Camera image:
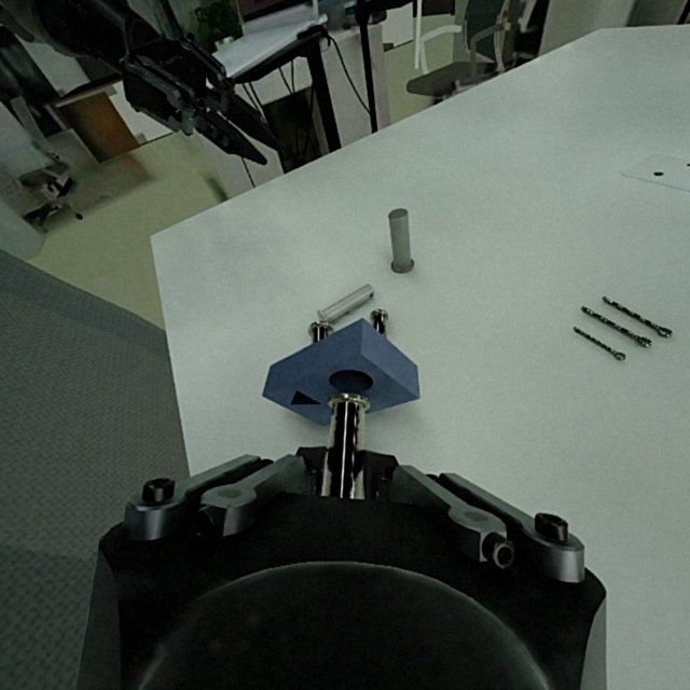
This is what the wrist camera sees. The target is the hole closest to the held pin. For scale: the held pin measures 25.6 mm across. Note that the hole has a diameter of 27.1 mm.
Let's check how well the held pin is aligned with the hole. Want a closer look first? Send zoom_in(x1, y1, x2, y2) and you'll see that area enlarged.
zoom_in(270, 340, 470, 540)
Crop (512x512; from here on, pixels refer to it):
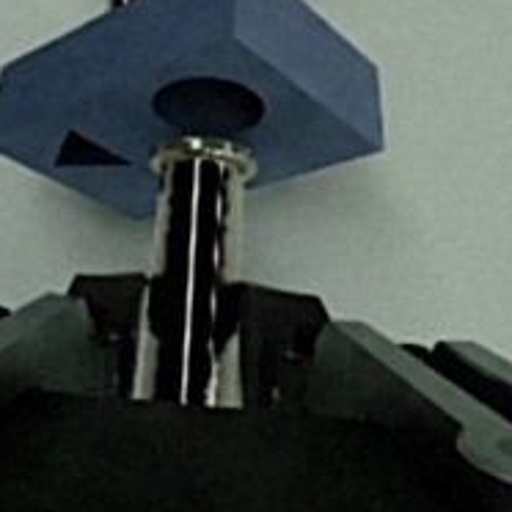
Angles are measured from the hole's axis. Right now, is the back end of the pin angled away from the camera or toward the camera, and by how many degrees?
Away from the camera, 8 degrees
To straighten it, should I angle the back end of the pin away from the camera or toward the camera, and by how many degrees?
Toward the camera, 8 degrees
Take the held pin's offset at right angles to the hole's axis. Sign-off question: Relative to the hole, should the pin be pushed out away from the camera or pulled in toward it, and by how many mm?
In toward the camera, 6.1 mm
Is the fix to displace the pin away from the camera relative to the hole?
No
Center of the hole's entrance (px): [208, 108]
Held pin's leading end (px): [203, 154]
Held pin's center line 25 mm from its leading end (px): [195, 261]
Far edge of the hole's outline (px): [206, 135]
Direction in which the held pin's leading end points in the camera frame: [0.08, -0.87, 0.49]
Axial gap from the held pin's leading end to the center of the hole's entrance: 9.2 mm
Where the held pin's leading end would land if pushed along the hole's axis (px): [206, 120]
